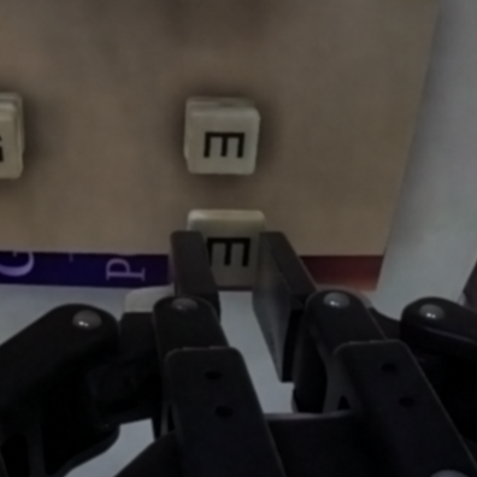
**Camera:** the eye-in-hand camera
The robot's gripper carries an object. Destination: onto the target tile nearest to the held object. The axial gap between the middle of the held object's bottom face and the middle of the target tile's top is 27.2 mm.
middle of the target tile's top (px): [223, 145]
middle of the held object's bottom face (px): [223, 244]
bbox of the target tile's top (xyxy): [187, 112, 261, 175]
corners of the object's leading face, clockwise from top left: [188, 208], [263, 210], [256, 278], [184, 278]
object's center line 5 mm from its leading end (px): [226, 252]
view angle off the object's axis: 24°
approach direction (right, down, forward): [0.02, -0.50, 0.87]
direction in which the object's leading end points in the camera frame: [-0.01, -0.30, 0.95]
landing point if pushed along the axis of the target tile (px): [213, 190]
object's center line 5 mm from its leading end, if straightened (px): [225, 256]

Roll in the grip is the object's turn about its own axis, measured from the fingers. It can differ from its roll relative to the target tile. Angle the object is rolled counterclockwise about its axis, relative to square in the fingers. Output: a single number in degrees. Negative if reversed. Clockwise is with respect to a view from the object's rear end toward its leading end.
-1

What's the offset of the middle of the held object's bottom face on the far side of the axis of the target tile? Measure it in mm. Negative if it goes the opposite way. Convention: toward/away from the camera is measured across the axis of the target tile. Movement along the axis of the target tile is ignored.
14

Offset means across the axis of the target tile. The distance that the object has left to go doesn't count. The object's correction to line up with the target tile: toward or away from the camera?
Toward

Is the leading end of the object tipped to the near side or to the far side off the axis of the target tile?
far side

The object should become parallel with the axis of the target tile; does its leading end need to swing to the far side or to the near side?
near side

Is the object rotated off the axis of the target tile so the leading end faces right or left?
left

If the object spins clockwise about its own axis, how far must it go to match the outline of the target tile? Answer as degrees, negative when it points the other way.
-1
